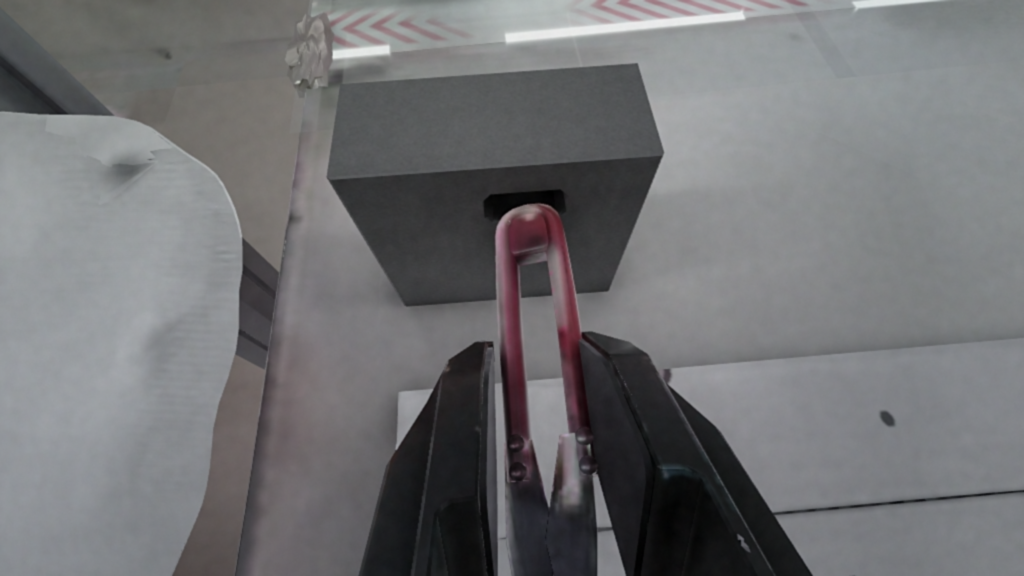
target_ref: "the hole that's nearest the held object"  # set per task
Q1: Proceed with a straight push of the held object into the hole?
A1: Not yet. Twist the held object 13° clockwise, as seen from its tail end. Then push it straight in.
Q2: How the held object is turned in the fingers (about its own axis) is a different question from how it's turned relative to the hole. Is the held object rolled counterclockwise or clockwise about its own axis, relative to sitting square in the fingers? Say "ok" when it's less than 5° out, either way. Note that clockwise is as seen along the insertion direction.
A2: counterclockwise
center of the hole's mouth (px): (525, 206)
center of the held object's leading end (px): (528, 209)
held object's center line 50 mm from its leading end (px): (543, 381)
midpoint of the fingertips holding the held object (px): (537, 344)
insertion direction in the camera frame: [-0.07, -0.89, 0.44]
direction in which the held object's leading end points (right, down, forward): [-0.06, -0.89, 0.46]
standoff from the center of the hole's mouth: 1 mm
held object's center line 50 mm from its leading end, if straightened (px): (546, 382)
